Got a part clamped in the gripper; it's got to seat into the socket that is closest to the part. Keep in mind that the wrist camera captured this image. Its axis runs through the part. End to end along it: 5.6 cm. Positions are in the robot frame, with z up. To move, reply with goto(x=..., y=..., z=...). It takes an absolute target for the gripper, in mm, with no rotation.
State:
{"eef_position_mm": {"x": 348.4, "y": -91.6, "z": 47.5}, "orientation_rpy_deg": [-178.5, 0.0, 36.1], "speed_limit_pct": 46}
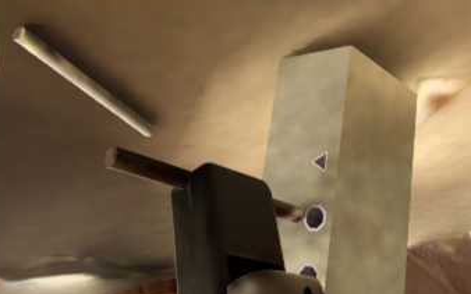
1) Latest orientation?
[-178.5, 0.0, 36.1]
